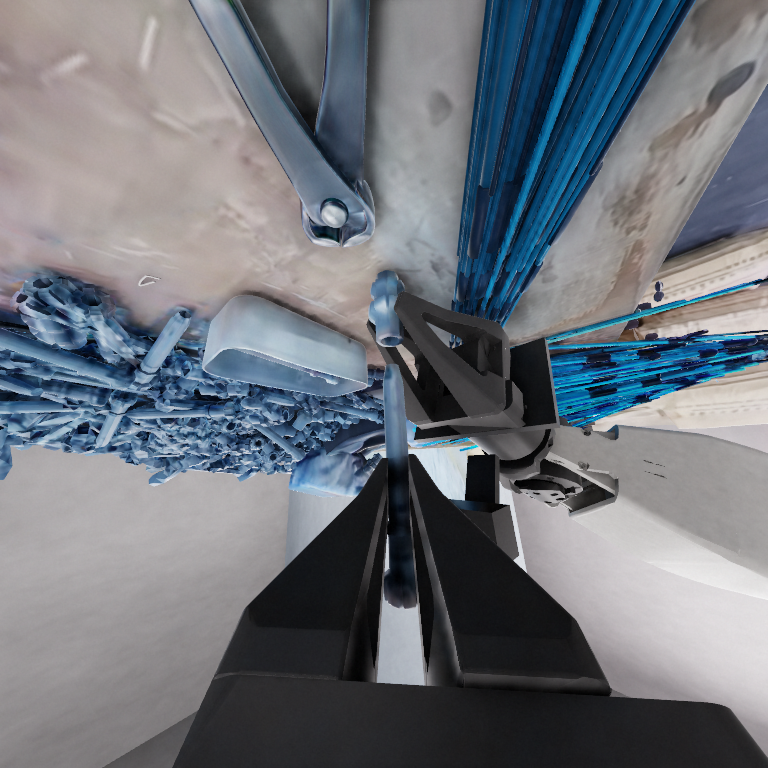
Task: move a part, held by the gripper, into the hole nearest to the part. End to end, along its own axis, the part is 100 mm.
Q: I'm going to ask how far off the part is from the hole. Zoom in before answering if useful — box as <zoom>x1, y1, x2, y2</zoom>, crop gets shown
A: <zoom>290, 320, 420, 450</zoom>
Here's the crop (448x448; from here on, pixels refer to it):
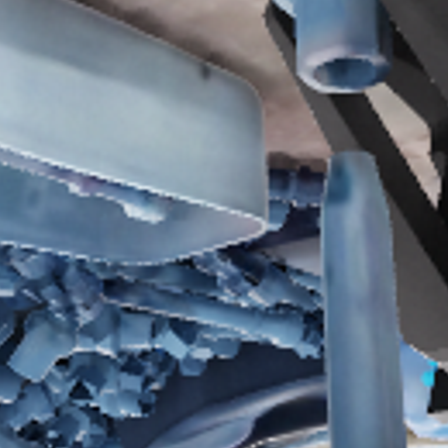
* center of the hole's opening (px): (345, 73)
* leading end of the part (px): (350, 158)
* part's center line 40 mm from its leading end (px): (367, 430)
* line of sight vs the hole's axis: 62.6 deg
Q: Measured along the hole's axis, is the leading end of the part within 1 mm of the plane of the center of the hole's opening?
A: no
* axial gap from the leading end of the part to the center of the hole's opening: 15.7 mm
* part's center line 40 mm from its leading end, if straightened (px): (368, 430)
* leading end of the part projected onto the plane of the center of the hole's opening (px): (345, 66)
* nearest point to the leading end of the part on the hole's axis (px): (351, 164)
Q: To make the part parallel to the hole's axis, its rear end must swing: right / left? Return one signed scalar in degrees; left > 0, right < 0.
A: -0.1
